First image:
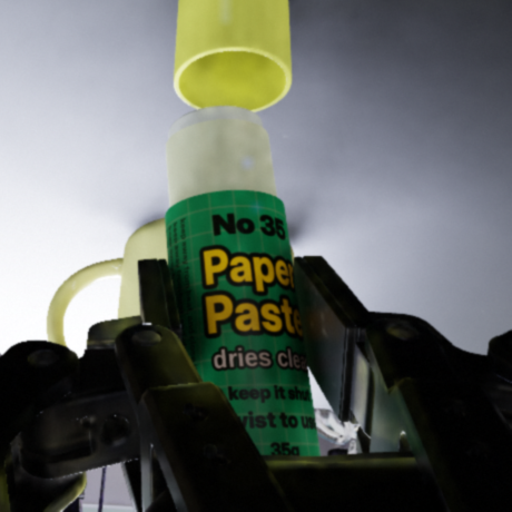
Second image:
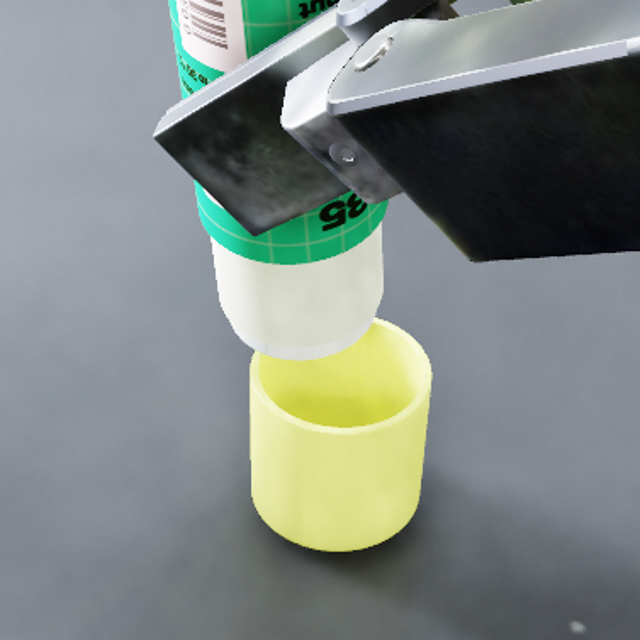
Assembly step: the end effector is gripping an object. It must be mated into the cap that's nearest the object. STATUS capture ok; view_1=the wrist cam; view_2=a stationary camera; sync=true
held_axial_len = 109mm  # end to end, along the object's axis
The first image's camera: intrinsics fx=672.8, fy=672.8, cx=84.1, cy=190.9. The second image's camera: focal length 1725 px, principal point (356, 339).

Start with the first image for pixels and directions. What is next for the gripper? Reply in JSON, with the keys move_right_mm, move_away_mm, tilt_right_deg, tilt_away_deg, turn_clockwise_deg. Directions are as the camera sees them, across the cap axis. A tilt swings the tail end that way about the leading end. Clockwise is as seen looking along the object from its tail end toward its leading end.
{"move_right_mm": 4.3, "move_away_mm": -7.3, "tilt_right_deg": -6, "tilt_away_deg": -4, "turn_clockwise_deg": 0}
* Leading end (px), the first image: (214, 127)
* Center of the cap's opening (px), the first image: (231, 83)
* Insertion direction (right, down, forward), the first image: [0.10, -0.89, 0.44]
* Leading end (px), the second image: (303, 308)
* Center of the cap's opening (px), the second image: (341, 370)
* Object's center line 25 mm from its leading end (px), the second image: (293, 196)
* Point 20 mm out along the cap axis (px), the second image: (345, 277)
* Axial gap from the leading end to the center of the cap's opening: 9.0 mm
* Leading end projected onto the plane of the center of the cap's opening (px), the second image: (302, 348)
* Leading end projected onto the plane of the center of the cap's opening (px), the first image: (215, 99)
